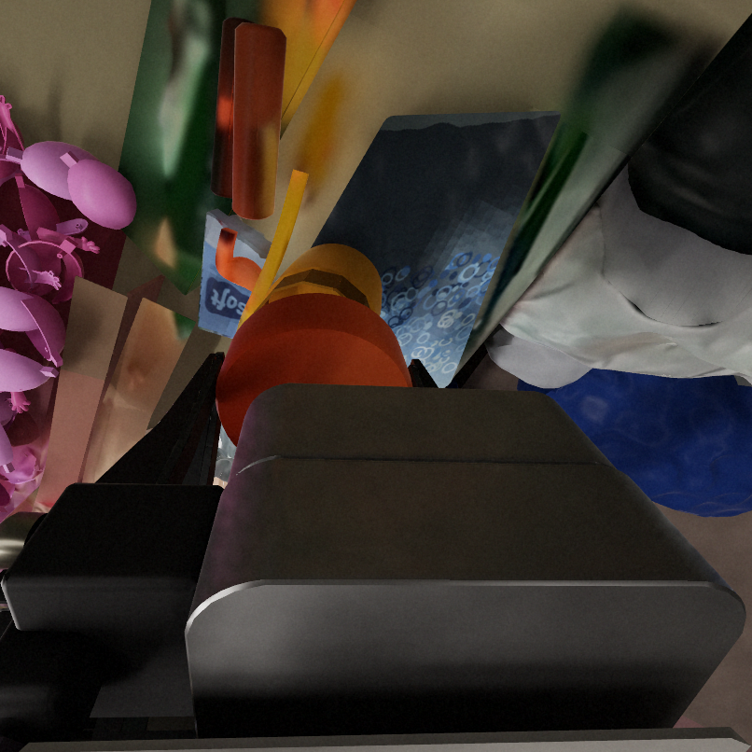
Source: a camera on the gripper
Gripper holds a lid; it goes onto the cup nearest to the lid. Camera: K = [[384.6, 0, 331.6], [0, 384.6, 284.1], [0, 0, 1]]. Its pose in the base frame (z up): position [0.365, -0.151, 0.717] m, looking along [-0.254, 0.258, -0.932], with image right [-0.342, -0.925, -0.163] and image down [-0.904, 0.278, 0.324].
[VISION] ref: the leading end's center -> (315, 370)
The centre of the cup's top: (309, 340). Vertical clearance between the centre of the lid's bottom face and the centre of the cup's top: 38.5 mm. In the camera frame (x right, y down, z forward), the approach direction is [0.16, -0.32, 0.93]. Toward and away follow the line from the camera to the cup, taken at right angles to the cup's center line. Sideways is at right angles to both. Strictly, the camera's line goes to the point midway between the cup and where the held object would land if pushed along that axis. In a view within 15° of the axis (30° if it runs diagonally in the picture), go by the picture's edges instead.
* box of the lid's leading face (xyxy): [227, 291, 401, 435]
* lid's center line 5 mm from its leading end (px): (315, 378)
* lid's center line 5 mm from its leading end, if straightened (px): (312, 376)
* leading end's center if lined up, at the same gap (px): (289, 383)
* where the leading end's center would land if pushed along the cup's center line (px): (331, 328)
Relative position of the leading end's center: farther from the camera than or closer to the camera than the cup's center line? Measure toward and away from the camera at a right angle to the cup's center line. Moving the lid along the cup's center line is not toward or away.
closer
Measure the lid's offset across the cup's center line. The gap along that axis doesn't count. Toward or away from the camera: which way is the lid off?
Toward the camera
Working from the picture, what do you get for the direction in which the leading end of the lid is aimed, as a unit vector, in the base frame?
[0.15, 0.15, -0.98]
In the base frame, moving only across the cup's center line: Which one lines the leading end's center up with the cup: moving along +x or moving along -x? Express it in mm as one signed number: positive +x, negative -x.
-3.1
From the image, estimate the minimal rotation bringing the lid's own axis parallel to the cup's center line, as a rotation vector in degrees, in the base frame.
[-9, 9, 0]
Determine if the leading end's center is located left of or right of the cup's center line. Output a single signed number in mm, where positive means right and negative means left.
7.5
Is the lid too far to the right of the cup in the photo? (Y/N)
Y
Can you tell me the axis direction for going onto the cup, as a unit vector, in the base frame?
[0.00, 0.00, -1.00]
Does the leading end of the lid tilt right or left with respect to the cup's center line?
left
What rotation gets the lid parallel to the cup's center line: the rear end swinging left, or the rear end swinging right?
left
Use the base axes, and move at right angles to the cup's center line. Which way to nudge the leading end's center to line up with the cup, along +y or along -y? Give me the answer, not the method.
+y
